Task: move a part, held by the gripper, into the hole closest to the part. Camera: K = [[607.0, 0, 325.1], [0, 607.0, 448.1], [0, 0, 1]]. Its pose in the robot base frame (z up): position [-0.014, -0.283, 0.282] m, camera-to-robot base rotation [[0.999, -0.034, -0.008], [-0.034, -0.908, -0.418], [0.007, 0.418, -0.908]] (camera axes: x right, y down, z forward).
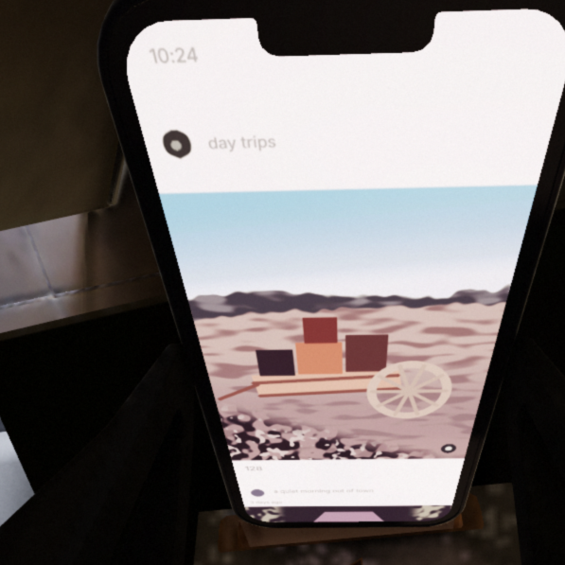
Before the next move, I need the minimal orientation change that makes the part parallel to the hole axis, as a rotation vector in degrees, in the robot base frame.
[-2, -2, 3]
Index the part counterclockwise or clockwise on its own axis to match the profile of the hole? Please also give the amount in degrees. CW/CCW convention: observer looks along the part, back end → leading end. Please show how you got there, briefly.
Across its leading end, its midline runs from (258, 517) to (437, 516)
Matched to the hole, that would run from (258, 522) to (437, 511)
So it's rolled about 4° clockwise
=> counterclockwise, 4 degrees
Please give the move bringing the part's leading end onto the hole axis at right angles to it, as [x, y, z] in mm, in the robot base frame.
[-0.1, 0.1, -0.1]
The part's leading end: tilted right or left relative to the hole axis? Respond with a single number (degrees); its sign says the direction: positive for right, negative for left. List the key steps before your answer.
Leading end at (347, 516)
50 mm back along its center line: (347, 431)
If it were straight, that would be at (336, 427)
The difference has a component of 10.7 px right
At about 3.44 px/mm, that's 10.7 / 3.44 = 3.1 mm
Its back end leans asin(3.1 / 50) = 4° that way, so its leading end points left
=> -4
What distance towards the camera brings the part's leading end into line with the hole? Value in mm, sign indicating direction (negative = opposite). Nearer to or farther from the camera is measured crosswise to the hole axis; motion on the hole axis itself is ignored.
-0.1
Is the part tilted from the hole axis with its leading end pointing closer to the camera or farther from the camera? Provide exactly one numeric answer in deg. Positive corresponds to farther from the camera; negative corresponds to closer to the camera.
2
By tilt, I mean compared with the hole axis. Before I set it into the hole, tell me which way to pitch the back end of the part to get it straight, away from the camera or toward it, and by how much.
Away from the camera by 2°
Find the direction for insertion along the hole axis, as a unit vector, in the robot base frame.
[0.07, -0.89, -0.46]
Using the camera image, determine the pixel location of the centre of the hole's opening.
(348, 522)
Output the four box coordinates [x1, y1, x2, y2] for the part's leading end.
[257, 504, 439, 529]
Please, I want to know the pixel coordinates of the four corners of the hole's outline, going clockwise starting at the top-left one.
(238, 517), (457, 496), (464, 527), (237, 548)
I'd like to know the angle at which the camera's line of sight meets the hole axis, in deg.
31 degrees
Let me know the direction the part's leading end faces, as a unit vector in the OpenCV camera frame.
[0.03, 0.59, 0.81]
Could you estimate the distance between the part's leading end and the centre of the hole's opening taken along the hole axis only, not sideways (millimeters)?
3.9 mm
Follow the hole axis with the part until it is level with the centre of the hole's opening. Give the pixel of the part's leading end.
(348, 522)
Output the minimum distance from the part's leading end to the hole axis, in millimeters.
0.1 mm
